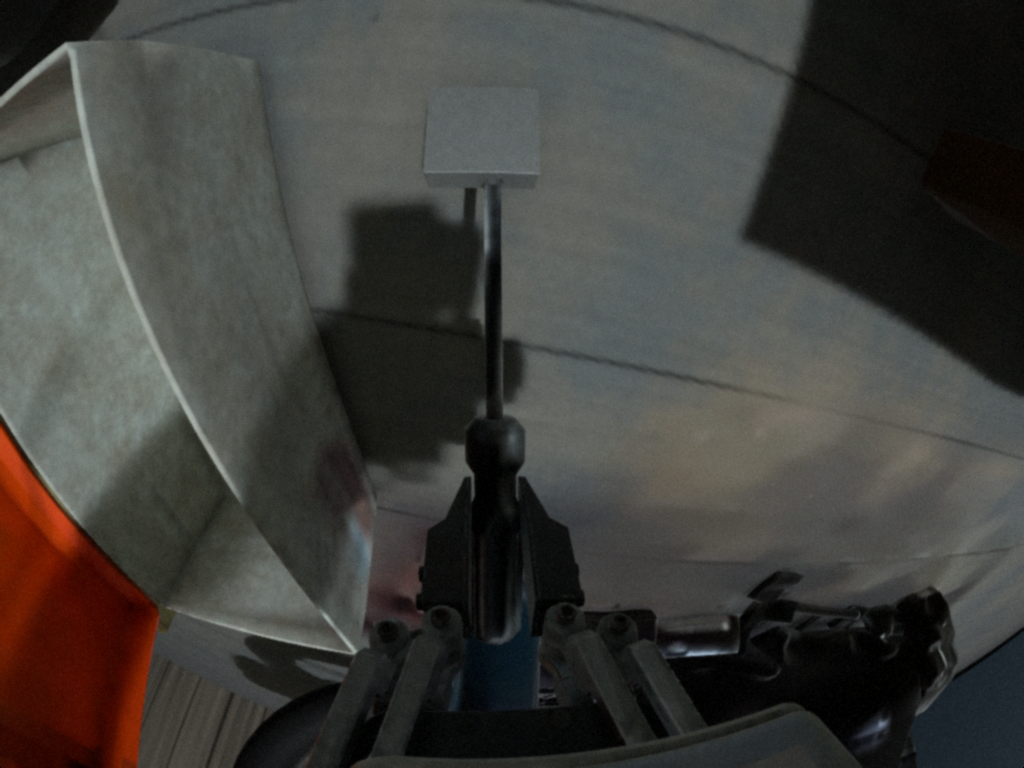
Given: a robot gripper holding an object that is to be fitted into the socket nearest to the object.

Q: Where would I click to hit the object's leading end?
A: (492, 184)
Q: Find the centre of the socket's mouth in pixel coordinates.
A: (493, 181)
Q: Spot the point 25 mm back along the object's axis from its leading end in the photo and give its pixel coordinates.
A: (491, 256)
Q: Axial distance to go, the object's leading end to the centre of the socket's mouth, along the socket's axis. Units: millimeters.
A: 2.0 mm
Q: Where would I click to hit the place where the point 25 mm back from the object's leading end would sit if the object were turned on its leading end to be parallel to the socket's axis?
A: (491, 255)
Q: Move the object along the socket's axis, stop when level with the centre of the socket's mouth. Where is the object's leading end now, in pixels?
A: (493, 179)
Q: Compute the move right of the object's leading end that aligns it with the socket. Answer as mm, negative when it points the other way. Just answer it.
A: 0.1
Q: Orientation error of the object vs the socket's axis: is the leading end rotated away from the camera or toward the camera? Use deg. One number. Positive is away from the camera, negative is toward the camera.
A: -4
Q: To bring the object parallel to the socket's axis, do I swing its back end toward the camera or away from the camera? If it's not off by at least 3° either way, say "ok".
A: toward
